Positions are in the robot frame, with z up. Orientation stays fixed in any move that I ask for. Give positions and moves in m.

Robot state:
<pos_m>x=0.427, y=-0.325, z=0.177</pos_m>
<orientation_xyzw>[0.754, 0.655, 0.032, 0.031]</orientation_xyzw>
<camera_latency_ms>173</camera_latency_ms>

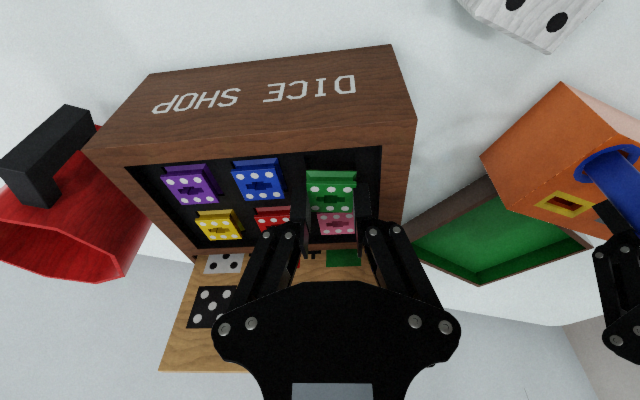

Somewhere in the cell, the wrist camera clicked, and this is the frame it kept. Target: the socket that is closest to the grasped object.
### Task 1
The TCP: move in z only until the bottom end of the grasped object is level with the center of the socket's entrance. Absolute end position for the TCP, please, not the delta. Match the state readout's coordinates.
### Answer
x=0.427, y=-0.325, z=0.168
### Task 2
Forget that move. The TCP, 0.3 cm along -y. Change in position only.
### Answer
x=0.000, y=-0.003, z=0.000
